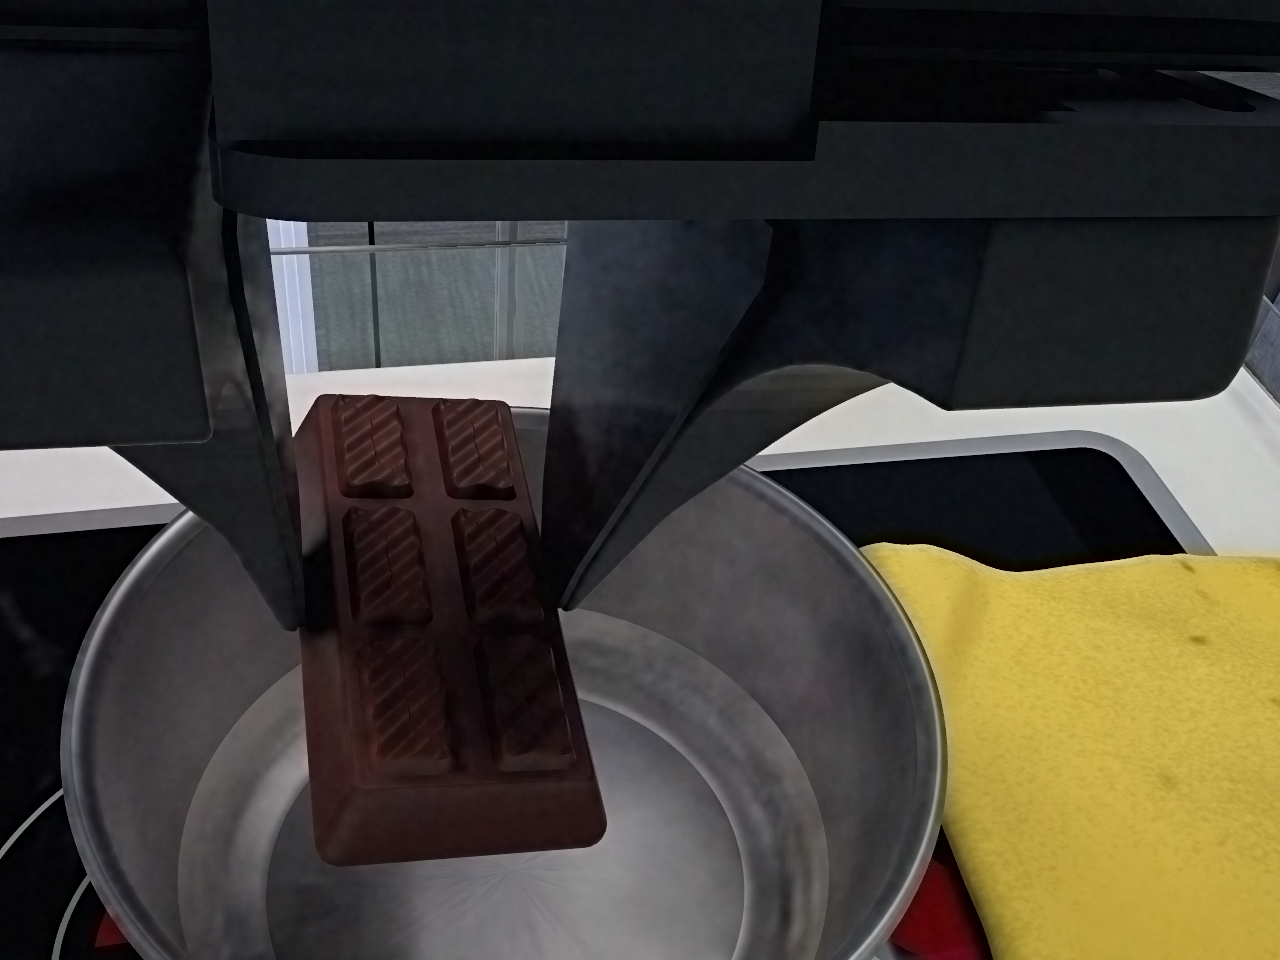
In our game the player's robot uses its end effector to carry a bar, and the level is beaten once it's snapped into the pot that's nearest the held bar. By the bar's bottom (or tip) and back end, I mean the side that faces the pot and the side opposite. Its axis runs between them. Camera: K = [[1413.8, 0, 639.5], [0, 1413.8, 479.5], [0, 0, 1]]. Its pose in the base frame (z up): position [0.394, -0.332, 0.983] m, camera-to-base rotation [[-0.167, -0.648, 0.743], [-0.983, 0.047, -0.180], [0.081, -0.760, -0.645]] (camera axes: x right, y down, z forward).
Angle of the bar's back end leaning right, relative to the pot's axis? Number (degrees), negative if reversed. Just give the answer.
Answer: 8
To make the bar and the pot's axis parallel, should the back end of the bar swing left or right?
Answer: Left
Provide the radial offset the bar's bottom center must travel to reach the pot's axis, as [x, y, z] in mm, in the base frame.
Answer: [-2.5, -11.4, 0.0]
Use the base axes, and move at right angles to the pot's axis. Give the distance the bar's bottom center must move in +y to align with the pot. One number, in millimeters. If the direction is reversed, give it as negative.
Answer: -11.4
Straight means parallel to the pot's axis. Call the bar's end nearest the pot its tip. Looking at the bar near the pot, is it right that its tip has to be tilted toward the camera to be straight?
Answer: Yes
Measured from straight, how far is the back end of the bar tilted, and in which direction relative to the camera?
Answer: 3°, toward the camera
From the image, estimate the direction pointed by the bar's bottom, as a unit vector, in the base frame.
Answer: [0.06, 0.13, -0.99]
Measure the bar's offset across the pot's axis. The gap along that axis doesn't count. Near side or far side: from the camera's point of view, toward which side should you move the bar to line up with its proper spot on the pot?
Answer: Near side
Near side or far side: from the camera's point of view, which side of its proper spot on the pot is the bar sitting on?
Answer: Far side
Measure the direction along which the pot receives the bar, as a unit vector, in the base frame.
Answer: [0.00, 0.00, -1.00]
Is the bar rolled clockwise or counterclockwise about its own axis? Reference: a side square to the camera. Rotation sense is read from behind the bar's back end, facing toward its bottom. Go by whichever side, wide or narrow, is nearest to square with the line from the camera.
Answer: Counterclockwise
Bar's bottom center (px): x=431, y=625
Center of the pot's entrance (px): x=516, y=673
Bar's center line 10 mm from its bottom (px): x=440, y=575
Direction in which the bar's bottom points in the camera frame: [-0.22, 0.72, 0.66]
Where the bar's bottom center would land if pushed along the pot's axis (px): x=432, y=665
